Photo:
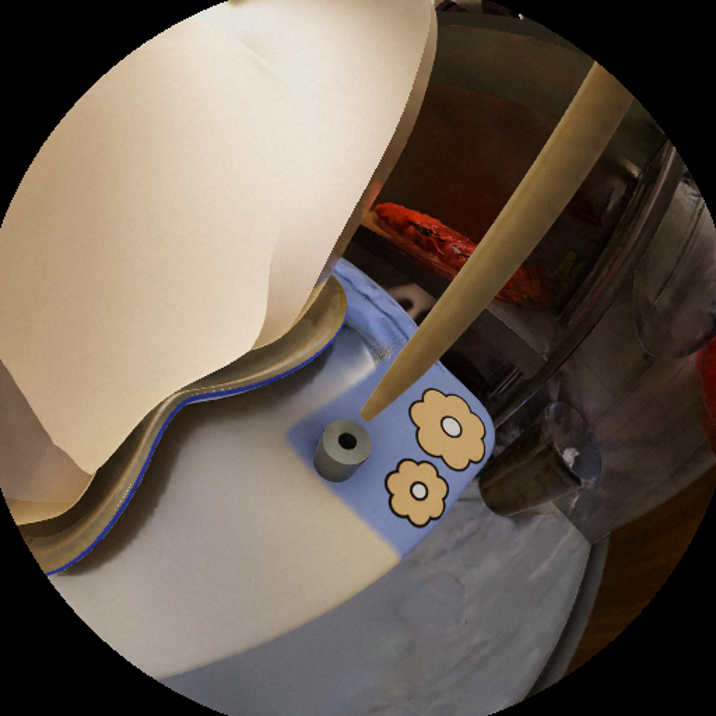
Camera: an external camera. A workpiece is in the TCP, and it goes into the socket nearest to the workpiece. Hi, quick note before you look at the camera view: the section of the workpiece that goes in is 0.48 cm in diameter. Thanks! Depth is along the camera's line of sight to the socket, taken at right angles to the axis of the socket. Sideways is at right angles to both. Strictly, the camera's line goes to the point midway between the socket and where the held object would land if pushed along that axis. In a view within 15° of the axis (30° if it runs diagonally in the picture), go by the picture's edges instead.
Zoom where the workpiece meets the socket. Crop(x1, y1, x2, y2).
crop(290, 300, 460, 470)
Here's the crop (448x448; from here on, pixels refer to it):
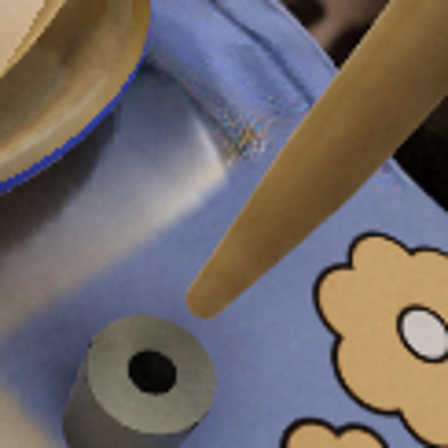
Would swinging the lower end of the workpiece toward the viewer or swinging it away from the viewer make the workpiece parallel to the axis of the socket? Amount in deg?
toward, 4.0°
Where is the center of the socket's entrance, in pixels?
(152, 372)
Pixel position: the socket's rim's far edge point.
(163, 353)
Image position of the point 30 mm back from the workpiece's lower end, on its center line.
(385, 89)
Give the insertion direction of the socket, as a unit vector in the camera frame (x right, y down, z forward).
[-0.29, 0.69, 0.66]
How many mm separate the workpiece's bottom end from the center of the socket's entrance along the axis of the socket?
15 mm
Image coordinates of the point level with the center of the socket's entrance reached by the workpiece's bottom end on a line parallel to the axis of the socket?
(157, 375)
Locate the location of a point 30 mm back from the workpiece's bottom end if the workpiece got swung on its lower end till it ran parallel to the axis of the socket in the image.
(347, 45)
